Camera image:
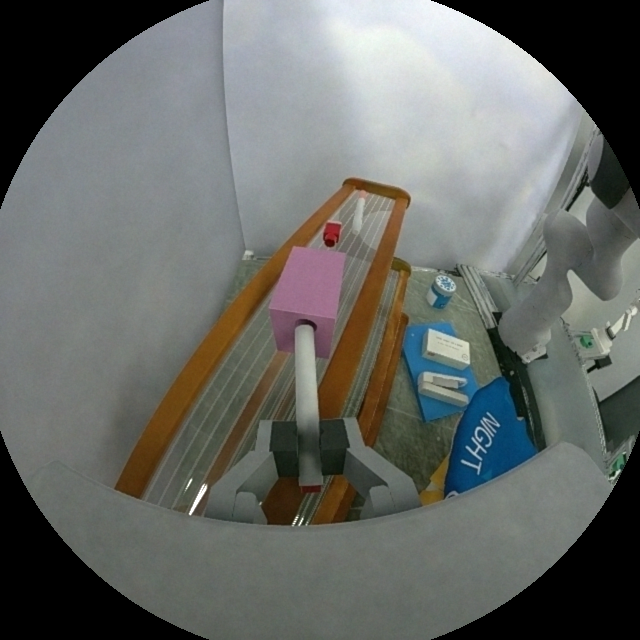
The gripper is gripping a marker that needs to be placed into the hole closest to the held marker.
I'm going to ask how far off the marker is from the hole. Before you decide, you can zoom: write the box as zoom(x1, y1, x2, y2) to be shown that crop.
zoom(240, 300, 340, 400)
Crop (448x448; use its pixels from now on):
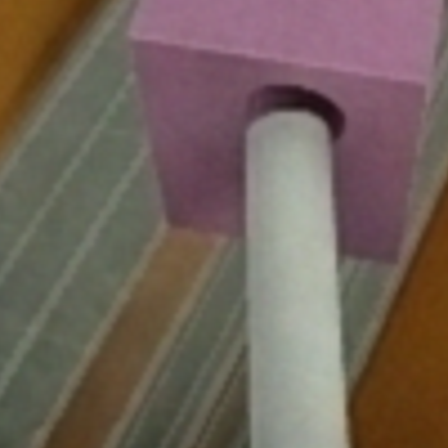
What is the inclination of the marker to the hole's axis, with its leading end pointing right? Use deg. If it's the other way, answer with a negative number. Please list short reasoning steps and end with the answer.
Leading end at (288, 136)
30 mm back along its center line: (296, 372)
If it were straight, that would be at (231, 370)
The difference has a component of 62.9 px right
At about 9.7 px/mm, that's 62.9 / 9.7 = 6.5 mm
Its rear end leans asin(6.5 / 30) = 13° that way, so its leading end points left
So: -13
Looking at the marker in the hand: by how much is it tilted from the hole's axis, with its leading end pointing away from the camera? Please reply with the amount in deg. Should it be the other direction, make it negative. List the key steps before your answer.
If it were straight, the marker would be seen about 57° from end-on
It's seen about 54° from end-on
Its rear end leans 57 - 54 = 3° toward the camera, so its leading end points away from the camera
So: 3
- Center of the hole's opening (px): (295, 116)
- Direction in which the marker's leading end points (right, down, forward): [-0.06, -0.78, 0.62]
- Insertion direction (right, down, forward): [0.16, -0.79, 0.60]
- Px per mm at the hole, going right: 8.4
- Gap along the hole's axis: 2.9 mm
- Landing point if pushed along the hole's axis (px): (292, 116)
